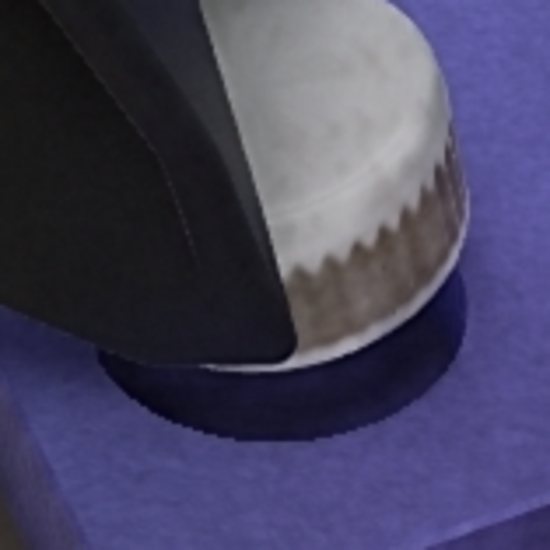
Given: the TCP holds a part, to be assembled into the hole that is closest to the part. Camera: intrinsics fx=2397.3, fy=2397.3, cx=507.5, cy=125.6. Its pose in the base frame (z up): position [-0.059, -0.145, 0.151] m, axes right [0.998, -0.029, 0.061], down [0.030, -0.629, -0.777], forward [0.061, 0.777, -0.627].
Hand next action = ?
Tilt the part's upper end 10° right and 5° away from the camera, pivoting on its leading end. Shift the part 2.5 mm toward the camera. Then slide it straight in.
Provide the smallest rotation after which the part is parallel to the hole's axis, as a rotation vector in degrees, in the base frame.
[-5, 10, 0]
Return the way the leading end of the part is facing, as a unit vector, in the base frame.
[0.17, 0.09, -0.98]
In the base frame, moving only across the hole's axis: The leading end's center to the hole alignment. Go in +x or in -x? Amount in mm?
-x, 0.3 mm
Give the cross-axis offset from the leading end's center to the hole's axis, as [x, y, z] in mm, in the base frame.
[-0.3, -2.5, 0.0]
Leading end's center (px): [282, 228]
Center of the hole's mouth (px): [277, 303]
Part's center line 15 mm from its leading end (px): [248, 94]
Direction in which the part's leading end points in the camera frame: [0.11, 0.71, 0.70]
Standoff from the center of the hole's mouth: 5.9 mm
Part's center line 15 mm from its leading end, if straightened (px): [282, 80]
